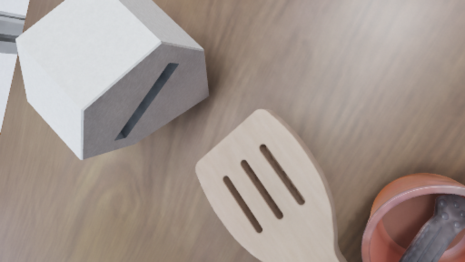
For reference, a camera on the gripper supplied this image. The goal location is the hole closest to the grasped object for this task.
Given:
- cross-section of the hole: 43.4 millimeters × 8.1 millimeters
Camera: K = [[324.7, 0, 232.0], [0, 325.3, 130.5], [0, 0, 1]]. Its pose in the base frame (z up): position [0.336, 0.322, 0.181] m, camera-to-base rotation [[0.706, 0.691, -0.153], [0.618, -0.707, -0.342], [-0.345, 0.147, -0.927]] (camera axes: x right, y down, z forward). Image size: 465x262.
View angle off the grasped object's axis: 75 degrees
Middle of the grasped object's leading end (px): x=229, y=136
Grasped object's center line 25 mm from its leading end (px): x=266, y=191
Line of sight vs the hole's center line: 67 degrees
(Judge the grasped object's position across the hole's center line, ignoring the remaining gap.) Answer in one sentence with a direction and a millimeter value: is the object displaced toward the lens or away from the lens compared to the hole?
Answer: It is displaced 8 mm toward the lens.
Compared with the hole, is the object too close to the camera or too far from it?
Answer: Too close
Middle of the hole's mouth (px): x=145, y=103
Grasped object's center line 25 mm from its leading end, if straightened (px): x=276, y=183
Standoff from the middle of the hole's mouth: 36 mm
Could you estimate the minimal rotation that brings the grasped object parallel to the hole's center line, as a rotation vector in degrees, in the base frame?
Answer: [0, 10, 8]
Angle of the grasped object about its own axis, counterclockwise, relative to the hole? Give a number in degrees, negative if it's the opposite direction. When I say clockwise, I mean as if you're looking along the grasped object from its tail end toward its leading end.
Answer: 0
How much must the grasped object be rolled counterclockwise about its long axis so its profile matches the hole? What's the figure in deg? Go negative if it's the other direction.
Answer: 0
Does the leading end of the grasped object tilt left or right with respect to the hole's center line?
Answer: Right
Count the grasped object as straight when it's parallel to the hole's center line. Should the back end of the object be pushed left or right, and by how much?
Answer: Right, 11°
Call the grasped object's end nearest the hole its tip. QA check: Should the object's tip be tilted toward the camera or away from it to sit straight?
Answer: The tip should be tilted 6° toward the camera.
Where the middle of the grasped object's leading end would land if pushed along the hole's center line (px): x=165, y=73
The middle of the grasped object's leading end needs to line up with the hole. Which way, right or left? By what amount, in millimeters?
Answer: 14 mm left
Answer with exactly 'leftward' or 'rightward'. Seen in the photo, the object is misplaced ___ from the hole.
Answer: rightward
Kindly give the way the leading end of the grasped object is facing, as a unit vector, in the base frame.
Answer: [-0.98, 0.13, -0.17]
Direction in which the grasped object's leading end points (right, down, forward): [-0.55, -0.79, 0.26]
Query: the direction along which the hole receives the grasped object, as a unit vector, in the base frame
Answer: [-1.00, 0.00, 0.00]
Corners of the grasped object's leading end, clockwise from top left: x=193, y=164, x=260, y=105, x=267, y=106, x=202, y=162
